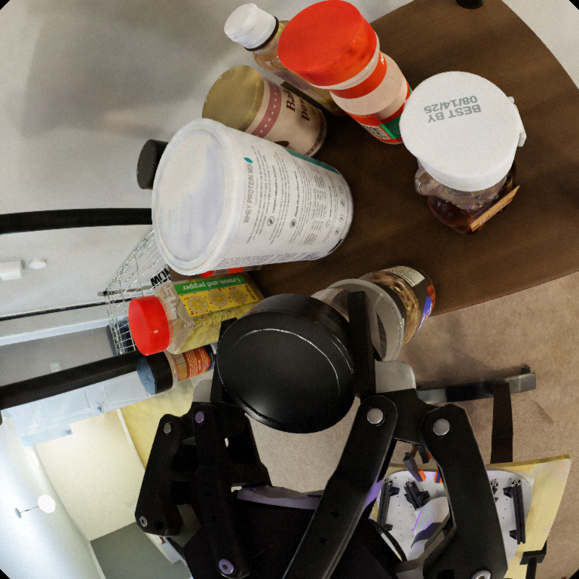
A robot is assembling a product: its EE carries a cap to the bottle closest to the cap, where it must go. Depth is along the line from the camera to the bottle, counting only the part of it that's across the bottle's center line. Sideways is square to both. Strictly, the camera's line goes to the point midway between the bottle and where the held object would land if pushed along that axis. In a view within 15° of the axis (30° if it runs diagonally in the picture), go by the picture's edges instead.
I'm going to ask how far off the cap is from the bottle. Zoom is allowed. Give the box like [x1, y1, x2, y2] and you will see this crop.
[180, 200, 450, 470]
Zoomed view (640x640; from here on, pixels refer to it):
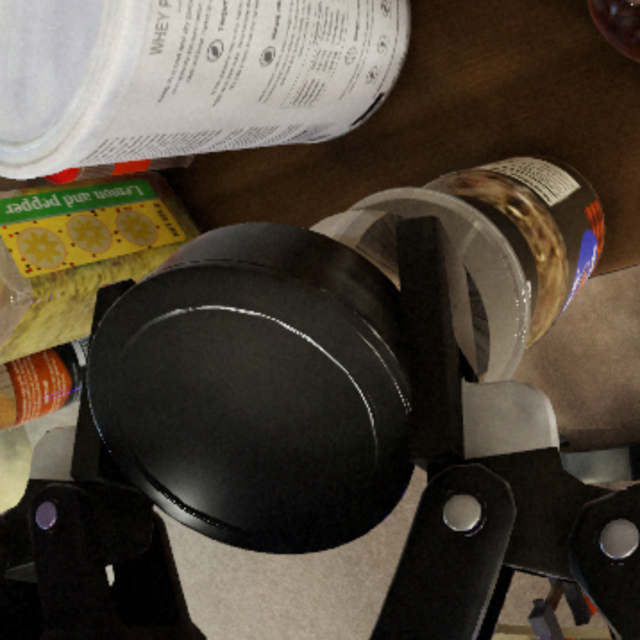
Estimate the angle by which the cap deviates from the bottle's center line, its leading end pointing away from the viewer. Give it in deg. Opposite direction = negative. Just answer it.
10
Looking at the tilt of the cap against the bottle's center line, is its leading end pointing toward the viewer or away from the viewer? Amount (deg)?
Away, 10 degrees
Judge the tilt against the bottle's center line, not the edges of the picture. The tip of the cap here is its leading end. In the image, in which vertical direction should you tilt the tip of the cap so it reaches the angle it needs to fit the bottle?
Down
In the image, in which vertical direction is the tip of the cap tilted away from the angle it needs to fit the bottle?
Up
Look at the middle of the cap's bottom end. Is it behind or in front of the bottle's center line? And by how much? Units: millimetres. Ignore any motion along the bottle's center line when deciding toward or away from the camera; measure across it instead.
Behind, 4.8 mm
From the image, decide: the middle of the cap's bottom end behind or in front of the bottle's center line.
Behind
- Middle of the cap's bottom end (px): (277, 367)
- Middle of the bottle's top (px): (410, 309)
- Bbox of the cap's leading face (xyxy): [140, 222, 430, 485]
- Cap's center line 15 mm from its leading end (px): (247, 416)
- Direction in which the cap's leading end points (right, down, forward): [0.32, -0.29, 0.90]
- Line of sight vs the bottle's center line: 30 degrees
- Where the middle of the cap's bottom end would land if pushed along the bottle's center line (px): (386, 307)
